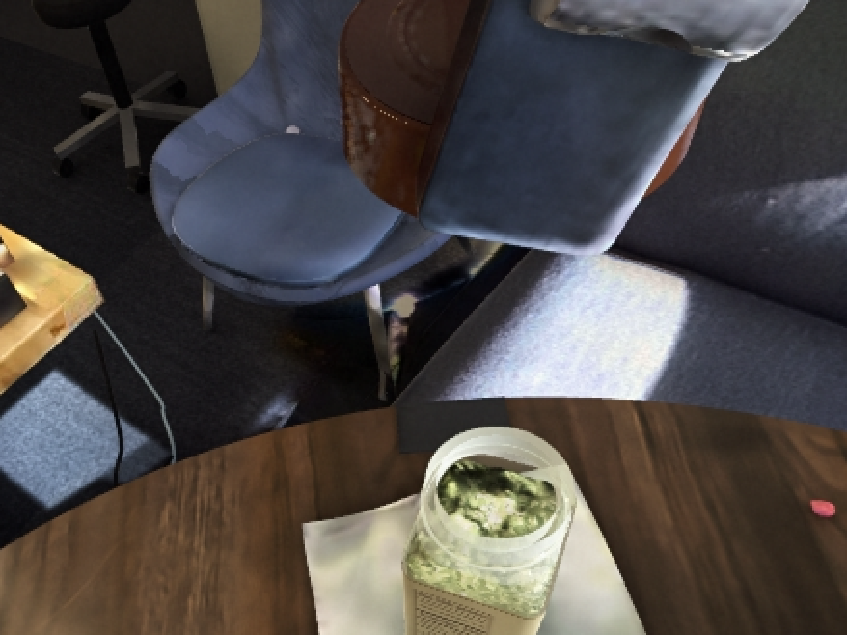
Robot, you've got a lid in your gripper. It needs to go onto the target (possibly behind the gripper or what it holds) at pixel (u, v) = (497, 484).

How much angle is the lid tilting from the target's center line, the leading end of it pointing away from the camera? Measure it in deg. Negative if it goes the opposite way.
1

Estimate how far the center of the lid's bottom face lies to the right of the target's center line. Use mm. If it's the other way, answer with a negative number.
-7.8

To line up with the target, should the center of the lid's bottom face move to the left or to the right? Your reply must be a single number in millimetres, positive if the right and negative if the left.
7.8

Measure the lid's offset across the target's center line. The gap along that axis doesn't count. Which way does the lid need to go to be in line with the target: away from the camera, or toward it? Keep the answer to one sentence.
It needs to go away from the camera.
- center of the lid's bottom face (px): (508, 119)
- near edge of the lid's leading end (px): (486, 236)
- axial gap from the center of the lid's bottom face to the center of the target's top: 107.9 mm
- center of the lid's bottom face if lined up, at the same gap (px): (574, 84)
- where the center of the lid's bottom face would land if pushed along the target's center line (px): (463, 506)
